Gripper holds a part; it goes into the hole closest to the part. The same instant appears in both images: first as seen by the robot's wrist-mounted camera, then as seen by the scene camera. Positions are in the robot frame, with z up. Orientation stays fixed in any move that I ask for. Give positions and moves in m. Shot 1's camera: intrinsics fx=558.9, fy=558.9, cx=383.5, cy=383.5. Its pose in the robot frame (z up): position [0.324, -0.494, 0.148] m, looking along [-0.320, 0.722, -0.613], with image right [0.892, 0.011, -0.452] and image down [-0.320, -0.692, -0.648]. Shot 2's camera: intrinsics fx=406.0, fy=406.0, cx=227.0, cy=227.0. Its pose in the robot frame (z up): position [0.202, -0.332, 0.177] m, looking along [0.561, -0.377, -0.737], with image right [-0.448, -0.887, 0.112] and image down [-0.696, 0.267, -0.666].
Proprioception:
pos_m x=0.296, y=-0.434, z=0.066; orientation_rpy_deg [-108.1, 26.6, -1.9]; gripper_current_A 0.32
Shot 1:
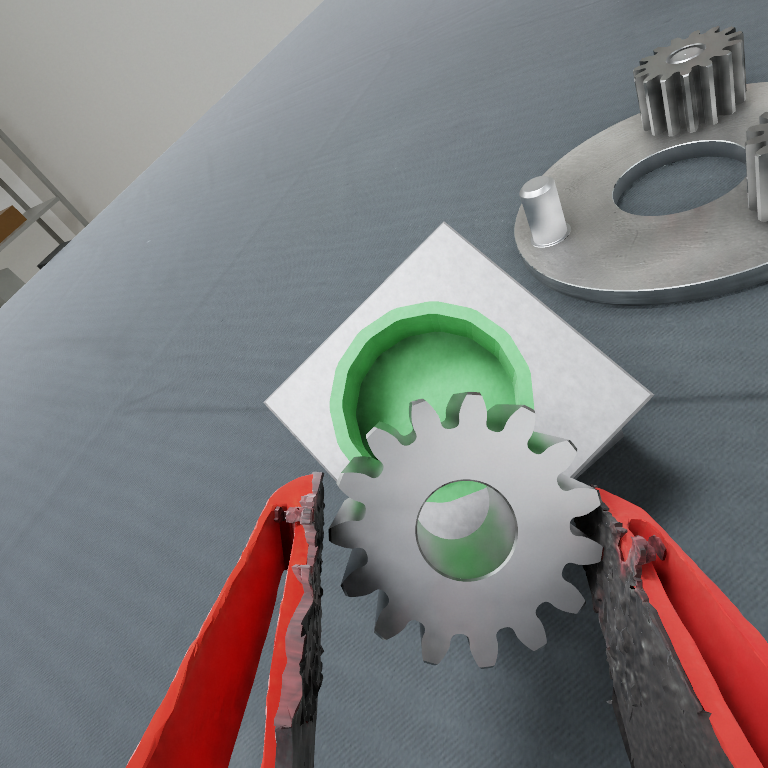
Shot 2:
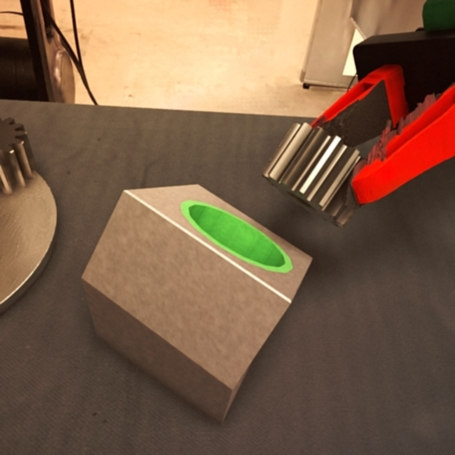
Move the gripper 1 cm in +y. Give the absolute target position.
x=0.296, y=-0.424, z=0.066

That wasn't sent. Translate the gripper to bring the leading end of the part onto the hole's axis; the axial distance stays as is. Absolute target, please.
x=0.296, y=-0.413, z=0.081
